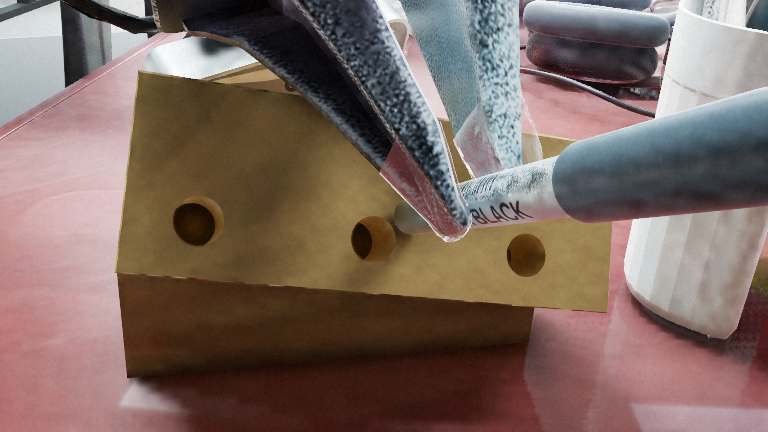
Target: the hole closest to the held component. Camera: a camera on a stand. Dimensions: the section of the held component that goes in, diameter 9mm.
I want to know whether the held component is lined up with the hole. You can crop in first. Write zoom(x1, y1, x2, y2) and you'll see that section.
zoom(340, 130, 510, 300)
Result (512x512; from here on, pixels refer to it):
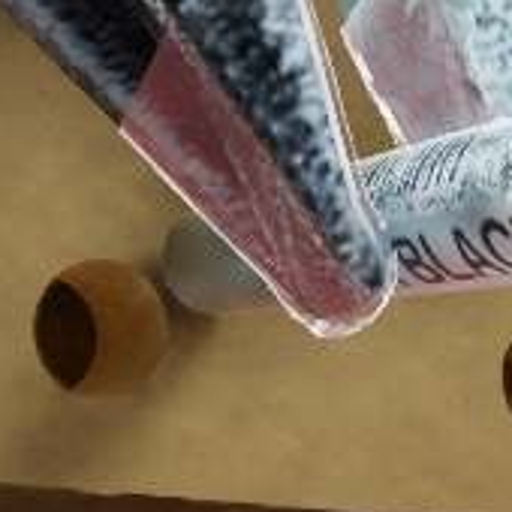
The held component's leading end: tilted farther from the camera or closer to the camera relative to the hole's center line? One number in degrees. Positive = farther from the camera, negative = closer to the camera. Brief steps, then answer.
If it were straight, the held component would be seen about 21° from end-on
It's seen about 19° from end-on
Its rear end leans 21 - 19 = 2° closer to the camera, so its leading end points farther from the camera
So: 2
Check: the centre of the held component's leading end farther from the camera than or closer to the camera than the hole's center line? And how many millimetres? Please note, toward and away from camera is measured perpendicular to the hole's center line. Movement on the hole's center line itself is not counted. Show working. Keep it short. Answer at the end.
Leading end at (210, 260), hole at (101, 328)
Gap along the axis ≈ 2.2 mm
Pushed straight in, it lands at (201, 262)
Its miss has a component of 109.9 px farther from the camera
Scale that way ≈ 11.92 px/mm
Offset = 109.9 / 11.92 = 9.2 mm
So: 9.2 mm farther
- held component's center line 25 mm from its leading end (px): (328, 237)
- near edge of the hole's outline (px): (34, 340)
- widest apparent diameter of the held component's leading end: 110 px
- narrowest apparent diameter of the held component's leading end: 103 px
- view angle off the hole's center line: 18°
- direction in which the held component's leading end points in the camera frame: [-0.29, 0.06, 0.95]
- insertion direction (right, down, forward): [-0.31, 0.07, 0.95]
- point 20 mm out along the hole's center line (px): (186, 317)
